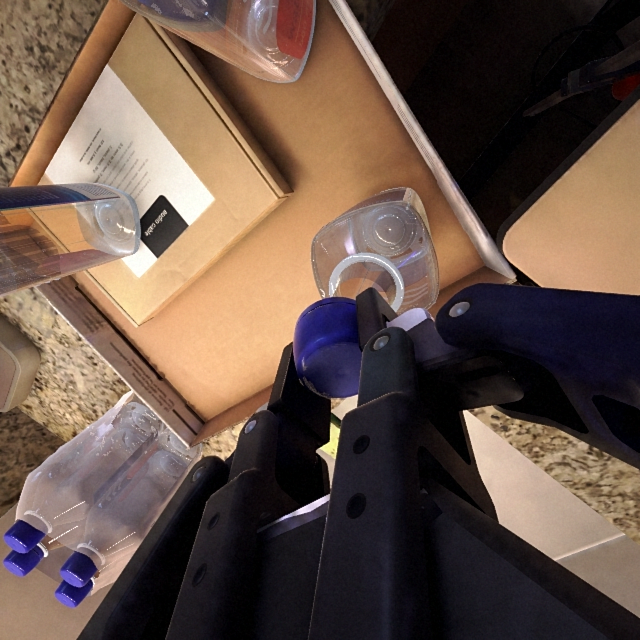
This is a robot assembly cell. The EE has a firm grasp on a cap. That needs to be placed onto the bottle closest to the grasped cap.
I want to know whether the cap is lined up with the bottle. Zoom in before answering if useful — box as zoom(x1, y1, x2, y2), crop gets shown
zoom(290, 240, 450, 400)
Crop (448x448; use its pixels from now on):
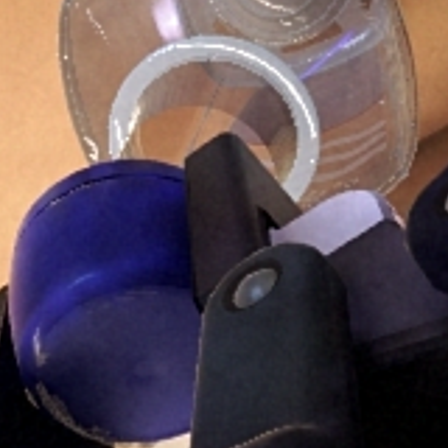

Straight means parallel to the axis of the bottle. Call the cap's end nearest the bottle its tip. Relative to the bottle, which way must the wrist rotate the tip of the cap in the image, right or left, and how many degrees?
Right, 21 degrees

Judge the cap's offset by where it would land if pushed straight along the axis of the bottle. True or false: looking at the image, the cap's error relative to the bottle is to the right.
False

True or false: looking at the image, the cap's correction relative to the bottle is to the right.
True

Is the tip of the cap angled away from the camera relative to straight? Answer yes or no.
no

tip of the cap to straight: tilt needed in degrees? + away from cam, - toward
+5°

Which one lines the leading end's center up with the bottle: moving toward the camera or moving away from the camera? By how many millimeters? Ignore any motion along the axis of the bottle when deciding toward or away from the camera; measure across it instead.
Toward, 6.6 mm

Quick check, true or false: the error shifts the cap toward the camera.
False

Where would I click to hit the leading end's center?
[125, 250]

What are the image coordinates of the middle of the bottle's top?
[193, 184]

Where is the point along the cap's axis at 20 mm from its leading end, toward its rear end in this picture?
[142, 358]

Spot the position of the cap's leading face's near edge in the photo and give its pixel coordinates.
[168, 158]

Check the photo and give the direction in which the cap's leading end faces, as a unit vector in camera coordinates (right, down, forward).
[-0.06, -0.59, 0.80]

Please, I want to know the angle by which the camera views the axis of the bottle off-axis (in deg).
24°

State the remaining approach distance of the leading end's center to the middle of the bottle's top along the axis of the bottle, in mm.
13.5 mm

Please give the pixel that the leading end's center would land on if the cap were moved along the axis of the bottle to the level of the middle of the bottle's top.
[145, 209]

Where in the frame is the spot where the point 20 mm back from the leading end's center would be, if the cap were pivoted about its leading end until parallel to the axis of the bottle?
[88, 327]
